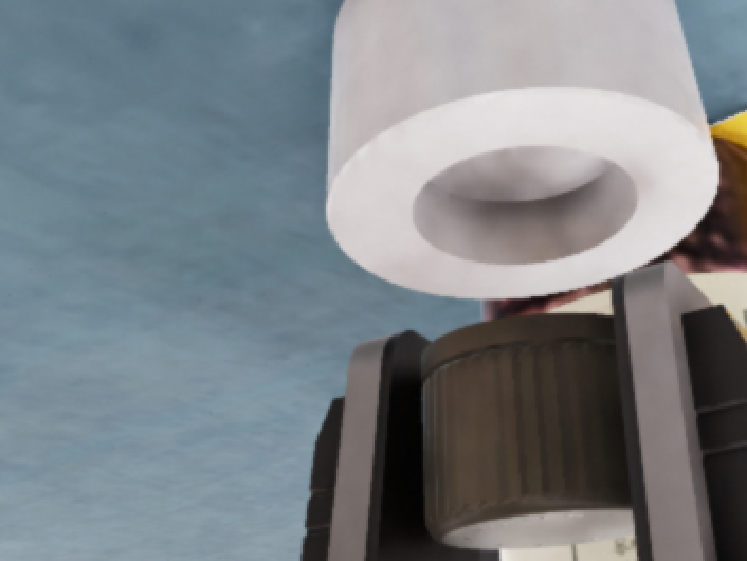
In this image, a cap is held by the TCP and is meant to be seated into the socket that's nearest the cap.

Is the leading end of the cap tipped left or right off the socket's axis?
Right
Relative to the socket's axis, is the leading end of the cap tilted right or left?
Right
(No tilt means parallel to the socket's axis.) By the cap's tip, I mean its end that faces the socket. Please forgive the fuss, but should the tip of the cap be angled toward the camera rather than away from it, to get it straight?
No
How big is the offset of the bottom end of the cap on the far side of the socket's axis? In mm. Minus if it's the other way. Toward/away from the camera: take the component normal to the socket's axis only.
-0.4
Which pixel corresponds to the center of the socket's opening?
[526, 209]
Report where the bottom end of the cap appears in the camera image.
[541, 351]
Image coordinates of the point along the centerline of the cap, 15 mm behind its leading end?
[552, 483]
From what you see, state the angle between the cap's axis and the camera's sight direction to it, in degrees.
74°
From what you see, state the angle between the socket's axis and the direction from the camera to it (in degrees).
60°
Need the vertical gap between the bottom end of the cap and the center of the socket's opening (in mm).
20.4 mm
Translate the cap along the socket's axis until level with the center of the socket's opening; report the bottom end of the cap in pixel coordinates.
[525, 208]
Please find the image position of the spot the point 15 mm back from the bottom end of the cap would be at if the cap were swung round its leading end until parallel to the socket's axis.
[555, 479]
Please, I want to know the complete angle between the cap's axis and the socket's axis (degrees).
7°
